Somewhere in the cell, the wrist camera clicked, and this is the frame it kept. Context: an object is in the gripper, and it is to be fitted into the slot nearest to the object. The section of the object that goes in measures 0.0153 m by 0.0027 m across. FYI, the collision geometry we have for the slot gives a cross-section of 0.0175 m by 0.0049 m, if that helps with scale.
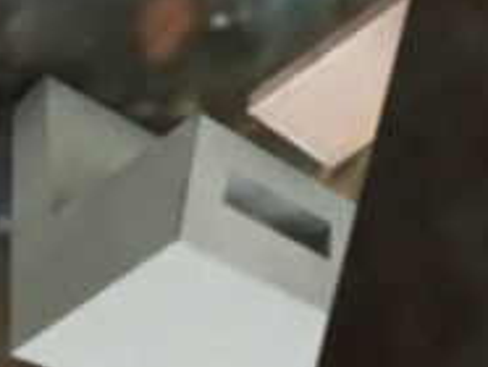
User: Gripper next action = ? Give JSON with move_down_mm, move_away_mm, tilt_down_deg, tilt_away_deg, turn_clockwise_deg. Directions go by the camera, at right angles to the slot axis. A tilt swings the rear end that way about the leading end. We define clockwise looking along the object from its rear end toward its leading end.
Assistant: {"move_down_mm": 7.4, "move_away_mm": -4.1, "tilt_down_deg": 0, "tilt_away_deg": -1, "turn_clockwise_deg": -1}
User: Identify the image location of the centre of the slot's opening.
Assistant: [280, 214]
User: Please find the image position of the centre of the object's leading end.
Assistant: [290, 132]
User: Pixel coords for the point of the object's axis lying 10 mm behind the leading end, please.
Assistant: [350, 90]
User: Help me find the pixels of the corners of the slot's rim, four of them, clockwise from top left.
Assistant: [227, 165], [330, 223], [329, 260], [223, 203]
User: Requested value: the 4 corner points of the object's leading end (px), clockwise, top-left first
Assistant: [247, 95], [331, 151], [330, 168], [245, 112]
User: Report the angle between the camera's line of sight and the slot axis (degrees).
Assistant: 54 degrees
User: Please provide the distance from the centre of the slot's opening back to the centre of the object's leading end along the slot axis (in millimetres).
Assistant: 4 mm
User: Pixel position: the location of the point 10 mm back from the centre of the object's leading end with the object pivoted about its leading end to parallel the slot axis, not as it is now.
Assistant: [350, 91]
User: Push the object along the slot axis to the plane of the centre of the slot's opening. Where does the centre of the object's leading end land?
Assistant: [268, 147]
